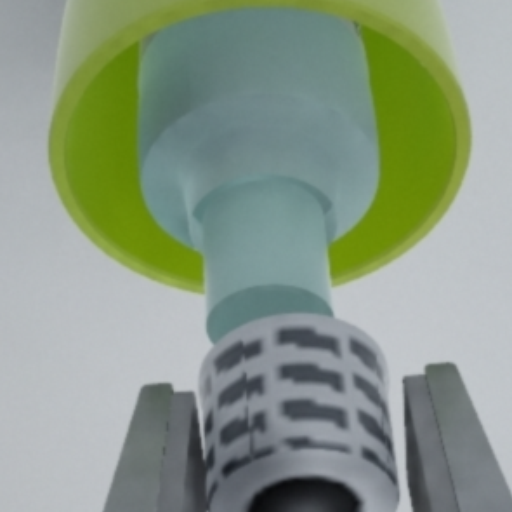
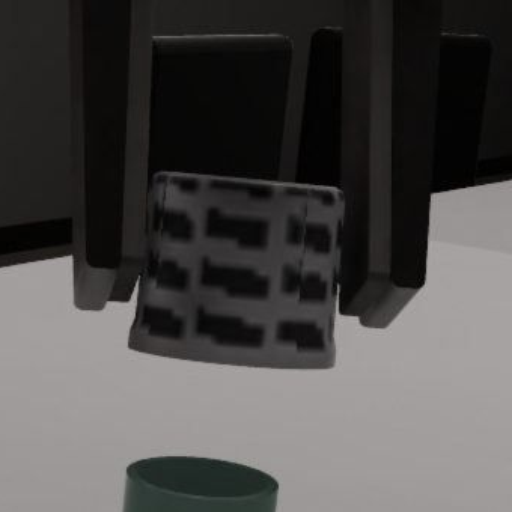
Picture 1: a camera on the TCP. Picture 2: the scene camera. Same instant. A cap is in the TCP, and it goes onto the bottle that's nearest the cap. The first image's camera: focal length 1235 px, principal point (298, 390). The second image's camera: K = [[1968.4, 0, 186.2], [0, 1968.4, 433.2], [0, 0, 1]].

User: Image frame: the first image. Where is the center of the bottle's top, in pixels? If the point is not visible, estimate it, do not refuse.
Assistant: (270, 325)
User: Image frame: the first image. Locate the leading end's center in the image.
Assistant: (293, 380)
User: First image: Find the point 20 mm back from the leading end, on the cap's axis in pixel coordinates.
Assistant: (302, 492)
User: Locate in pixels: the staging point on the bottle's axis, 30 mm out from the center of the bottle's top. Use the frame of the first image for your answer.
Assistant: (280, 494)
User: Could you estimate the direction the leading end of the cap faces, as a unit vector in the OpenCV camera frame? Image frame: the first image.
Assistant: [-0.06, -0.75, 0.66]
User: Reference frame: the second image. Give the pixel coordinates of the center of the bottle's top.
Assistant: (202, 477)
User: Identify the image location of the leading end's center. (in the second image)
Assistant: (231, 356)
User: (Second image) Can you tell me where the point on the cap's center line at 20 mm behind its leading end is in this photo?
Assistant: (245, 203)
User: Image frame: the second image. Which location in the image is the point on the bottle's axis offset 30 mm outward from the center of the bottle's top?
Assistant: (226, 249)
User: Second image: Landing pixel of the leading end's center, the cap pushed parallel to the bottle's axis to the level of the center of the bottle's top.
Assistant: (219, 465)
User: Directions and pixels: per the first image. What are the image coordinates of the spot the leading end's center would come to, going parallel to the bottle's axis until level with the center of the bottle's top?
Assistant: (287, 298)
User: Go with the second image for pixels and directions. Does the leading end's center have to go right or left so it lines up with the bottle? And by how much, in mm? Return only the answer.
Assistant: left, 2.1 mm
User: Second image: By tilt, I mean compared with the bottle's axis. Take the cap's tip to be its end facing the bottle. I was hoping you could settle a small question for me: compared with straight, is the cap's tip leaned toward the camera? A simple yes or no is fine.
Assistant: Yes
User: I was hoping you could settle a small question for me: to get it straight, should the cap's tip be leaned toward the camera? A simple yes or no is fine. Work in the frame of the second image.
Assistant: No
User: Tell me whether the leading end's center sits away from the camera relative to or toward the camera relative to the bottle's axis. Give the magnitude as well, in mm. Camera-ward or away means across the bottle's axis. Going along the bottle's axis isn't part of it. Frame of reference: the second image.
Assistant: away, 6.6 mm
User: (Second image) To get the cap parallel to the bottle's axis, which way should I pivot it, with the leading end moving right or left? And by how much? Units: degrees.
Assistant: left, 1 degree
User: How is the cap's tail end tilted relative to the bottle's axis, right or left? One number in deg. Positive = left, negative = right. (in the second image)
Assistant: 1
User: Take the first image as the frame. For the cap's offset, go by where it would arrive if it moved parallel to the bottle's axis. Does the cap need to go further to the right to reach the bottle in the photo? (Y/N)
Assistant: N
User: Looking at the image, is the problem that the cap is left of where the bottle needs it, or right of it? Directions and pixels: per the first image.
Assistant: It's right of it.
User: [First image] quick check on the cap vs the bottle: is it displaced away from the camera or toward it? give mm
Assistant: toward the camera, 6.3 mm
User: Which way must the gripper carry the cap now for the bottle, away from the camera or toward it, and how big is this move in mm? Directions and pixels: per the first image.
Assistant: Away from the camera, 6.3 mm.
